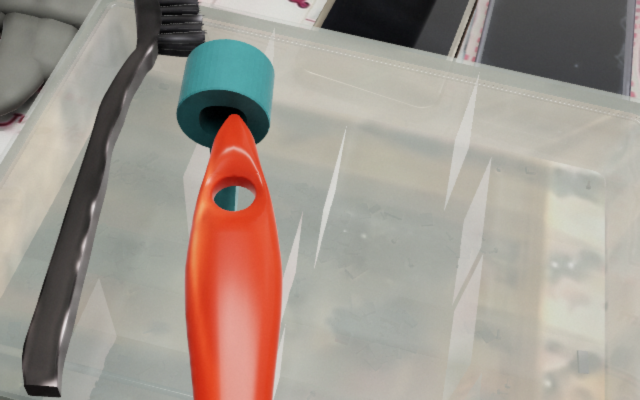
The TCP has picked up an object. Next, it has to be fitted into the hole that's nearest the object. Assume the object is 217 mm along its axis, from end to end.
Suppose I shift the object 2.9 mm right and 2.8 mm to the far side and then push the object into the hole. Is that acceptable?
Not yet. That move goes the wrong way. Swing the object's rear end 5° left, pivoting on its leading end. Shift the object 2.9 mm left and 2.8 mm to the far side. Then push it straight in.
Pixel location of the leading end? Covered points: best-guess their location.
[234, 118]
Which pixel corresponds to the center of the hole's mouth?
[223, 121]
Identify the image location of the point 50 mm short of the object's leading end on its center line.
[233, 280]
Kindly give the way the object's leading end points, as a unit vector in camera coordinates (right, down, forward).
[-0.06, -0.81, 0.58]
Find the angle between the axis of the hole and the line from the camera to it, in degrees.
49°
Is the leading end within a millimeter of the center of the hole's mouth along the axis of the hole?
Yes
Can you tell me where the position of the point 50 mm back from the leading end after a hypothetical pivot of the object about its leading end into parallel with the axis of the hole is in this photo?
[213, 280]
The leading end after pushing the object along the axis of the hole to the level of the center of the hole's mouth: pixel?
[234, 116]
